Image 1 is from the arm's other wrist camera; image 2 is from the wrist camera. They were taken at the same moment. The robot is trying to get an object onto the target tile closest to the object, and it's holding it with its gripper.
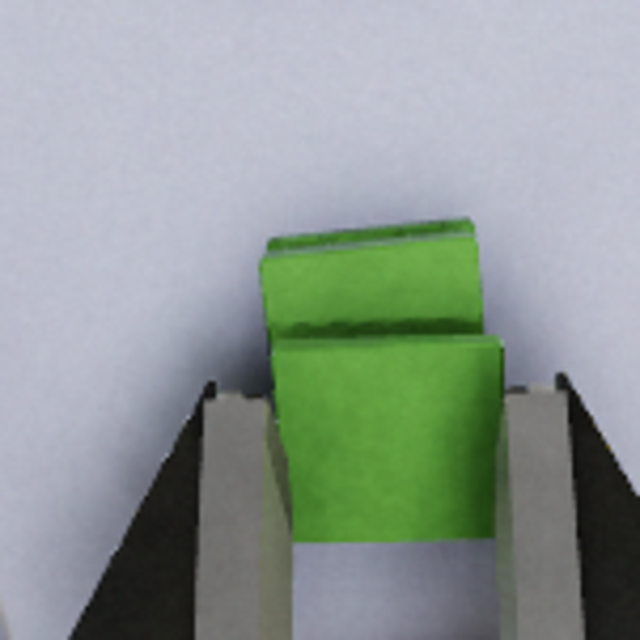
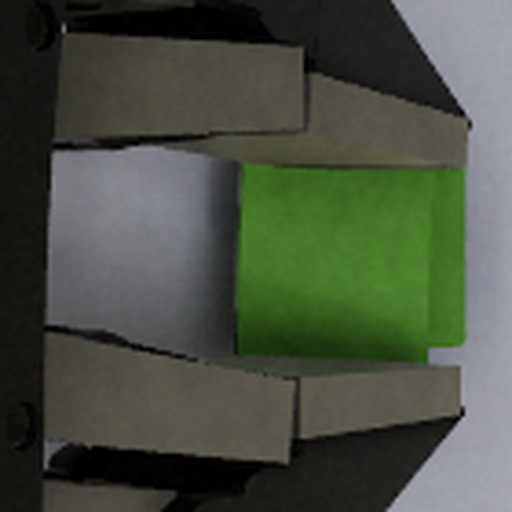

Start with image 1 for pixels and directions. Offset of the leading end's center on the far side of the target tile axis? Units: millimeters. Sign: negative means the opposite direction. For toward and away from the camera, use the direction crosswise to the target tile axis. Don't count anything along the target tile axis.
+9
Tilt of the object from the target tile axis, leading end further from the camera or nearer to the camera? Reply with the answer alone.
Nearer
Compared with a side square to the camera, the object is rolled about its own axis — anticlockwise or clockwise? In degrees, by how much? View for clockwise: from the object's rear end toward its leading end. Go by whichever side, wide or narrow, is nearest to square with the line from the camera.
3° anticlockwise
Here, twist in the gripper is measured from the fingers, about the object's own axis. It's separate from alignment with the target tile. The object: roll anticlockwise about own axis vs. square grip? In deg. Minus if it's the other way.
0
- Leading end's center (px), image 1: (391, 437)
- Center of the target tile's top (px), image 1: (378, 353)
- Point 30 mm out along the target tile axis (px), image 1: (394, 447)
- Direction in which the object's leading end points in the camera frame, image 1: [-0.03, -0.36, 0.93]
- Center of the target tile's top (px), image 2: (380, 256)
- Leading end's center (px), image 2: (331, 263)
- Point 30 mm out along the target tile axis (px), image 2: (459, 274)
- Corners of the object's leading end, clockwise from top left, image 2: (240, 158), (429, 170), (424, 365), (233, 361)
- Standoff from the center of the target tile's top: 6 mm
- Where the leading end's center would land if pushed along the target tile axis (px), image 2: (320, 260)
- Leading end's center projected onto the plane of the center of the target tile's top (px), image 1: (388, 420)
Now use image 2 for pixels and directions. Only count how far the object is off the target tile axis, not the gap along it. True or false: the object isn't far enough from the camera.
True
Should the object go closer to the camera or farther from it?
Farther
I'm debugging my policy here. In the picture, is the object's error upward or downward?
Downward
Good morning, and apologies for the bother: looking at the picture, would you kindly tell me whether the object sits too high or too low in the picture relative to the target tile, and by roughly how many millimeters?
Too low, by 2 mm
